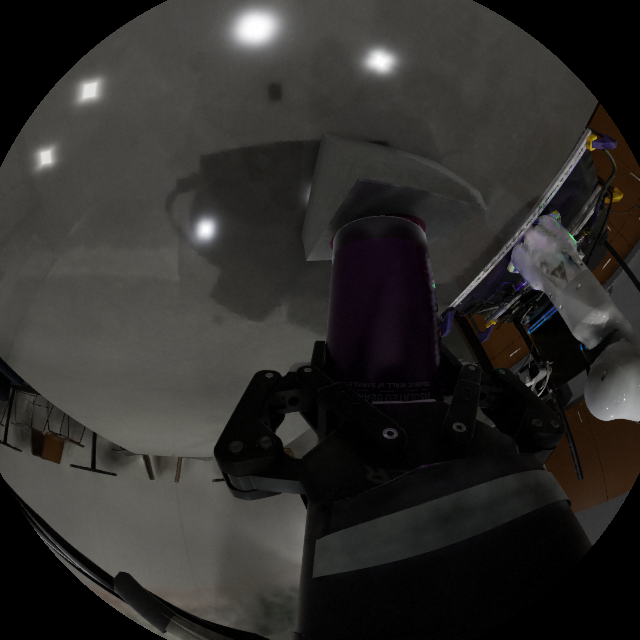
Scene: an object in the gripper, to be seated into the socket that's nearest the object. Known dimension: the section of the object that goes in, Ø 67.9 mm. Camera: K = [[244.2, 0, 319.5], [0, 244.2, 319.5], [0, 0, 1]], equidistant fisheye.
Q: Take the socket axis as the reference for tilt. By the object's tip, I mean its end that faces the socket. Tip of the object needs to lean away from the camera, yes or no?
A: No
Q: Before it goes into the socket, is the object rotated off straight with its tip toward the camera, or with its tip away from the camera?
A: It's rotated with its tip away from the camera.
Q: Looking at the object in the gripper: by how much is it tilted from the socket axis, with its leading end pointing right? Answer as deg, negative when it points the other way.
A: 9
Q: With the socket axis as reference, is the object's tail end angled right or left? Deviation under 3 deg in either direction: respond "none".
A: Left
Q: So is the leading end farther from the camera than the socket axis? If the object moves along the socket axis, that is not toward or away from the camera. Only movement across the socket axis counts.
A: No
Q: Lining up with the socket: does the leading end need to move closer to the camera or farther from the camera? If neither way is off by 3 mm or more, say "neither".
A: Farther
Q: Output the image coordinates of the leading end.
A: [379, 240]
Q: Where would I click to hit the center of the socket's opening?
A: [378, 238]
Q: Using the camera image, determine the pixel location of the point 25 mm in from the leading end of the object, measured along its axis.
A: [381, 272]
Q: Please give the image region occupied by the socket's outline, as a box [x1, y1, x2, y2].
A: [335, 216, 420, 254]
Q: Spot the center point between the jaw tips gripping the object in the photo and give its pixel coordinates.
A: [378, 348]
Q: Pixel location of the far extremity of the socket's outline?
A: [382, 252]
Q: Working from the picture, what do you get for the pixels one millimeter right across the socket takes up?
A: 1.2
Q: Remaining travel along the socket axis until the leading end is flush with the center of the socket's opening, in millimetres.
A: 10.5 mm
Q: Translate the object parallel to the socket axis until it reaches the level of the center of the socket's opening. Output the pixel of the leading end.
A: [376, 227]
